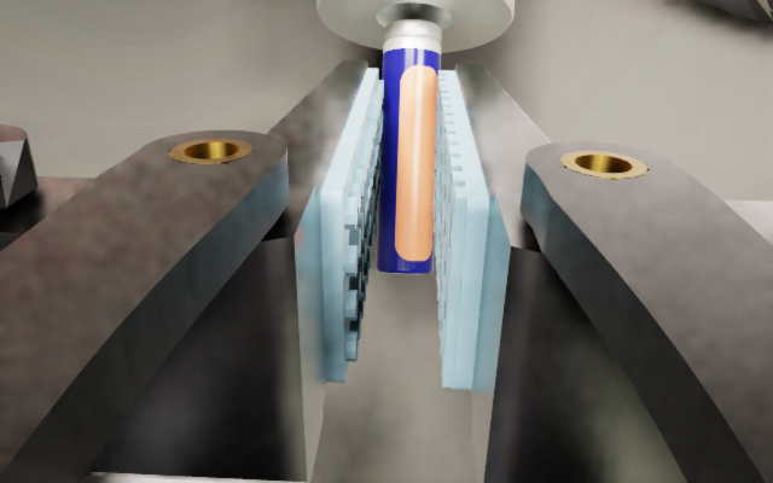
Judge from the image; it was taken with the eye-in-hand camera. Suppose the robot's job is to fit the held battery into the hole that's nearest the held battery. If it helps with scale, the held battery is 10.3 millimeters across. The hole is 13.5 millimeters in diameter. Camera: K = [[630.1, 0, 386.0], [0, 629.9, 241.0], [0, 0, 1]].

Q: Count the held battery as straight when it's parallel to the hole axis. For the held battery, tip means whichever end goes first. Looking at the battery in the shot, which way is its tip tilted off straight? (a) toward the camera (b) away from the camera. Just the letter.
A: a

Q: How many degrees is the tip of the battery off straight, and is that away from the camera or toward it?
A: 5°, toward the camera
